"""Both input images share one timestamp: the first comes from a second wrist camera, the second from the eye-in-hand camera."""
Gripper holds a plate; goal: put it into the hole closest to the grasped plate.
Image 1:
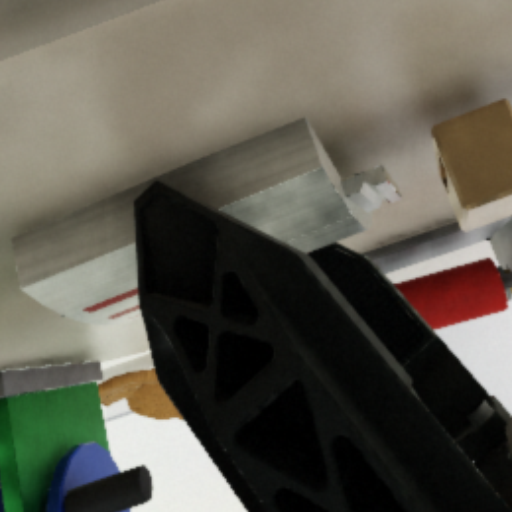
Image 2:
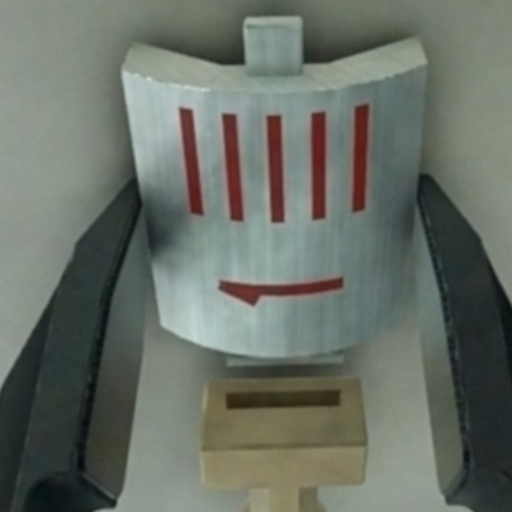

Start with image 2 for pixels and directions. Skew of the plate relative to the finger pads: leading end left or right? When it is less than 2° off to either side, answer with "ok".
ok

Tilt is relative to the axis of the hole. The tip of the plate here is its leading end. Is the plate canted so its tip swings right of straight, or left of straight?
Right

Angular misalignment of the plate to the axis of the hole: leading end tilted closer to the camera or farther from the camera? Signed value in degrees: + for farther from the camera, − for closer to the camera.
1

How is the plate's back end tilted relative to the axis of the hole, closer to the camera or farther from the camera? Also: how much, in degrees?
1° closer

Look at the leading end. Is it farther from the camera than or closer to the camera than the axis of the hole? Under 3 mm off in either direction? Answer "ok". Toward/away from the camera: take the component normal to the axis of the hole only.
ok

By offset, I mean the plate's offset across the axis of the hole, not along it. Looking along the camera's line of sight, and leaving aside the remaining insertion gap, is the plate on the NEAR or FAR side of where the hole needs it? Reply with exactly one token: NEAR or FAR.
FAR
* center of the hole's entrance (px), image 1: (443, 174)
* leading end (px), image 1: (393, 183)
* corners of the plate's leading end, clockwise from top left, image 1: (381, 164), (397, 185), (402, 198), (387, 180)
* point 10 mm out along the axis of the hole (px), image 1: (397, 191)
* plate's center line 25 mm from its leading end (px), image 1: (283, 226)
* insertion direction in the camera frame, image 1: [0.93, -0.34, -0.11]
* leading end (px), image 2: (285, 358)
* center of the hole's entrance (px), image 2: (283, 399)
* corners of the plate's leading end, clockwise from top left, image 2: (227, 353), (342, 349), (343, 363), (226, 366)
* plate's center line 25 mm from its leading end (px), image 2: (282, 269)
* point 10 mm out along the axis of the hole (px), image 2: (283, 366)
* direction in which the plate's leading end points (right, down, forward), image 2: [0.01, 0.87, 0.50]
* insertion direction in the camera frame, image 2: [-0.02, 0.88, 0.48]
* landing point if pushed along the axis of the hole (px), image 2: (285, 391)
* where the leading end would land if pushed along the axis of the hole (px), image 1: (440, 165)

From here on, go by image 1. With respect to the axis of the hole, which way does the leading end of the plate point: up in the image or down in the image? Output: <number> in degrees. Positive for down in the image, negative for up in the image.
-1
